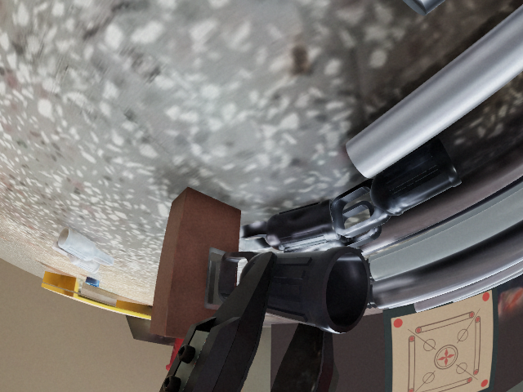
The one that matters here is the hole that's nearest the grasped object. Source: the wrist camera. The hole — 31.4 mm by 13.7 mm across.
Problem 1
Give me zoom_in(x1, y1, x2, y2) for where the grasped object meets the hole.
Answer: zoom_in(130, 150, 360, 380)
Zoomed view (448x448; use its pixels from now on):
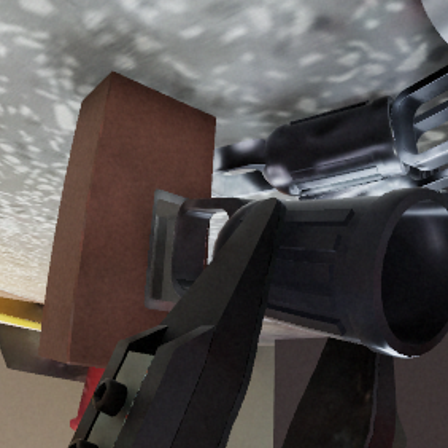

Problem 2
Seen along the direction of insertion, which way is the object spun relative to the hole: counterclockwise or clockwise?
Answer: It's spun counterclockwise.

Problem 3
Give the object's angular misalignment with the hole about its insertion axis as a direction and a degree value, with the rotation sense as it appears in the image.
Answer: anticlockwise 7 deg

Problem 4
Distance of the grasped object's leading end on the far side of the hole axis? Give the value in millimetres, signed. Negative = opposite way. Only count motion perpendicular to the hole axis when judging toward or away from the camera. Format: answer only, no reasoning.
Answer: +0.4

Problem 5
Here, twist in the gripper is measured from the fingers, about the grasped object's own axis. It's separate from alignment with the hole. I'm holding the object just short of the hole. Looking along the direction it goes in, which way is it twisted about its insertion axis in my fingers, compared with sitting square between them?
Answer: Counterclockwise

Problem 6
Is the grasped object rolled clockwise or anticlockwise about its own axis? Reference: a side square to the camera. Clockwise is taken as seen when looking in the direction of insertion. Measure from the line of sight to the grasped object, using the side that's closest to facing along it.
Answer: anticlockwise

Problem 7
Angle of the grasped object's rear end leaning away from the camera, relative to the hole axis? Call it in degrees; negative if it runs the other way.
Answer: -10

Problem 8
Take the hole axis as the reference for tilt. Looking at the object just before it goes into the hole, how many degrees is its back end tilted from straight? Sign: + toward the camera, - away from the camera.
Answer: +10°
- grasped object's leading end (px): (186,247)
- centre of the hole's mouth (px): (172,251)
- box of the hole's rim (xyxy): [148, 198, 193, 304]
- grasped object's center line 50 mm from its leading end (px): (299,265)
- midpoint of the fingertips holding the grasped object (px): (324,241)
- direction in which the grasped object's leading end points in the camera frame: [-0.59, 0.20, 0.78]
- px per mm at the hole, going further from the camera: 2.7
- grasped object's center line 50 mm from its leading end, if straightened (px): (315,210)
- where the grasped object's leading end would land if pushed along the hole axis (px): (173,250)
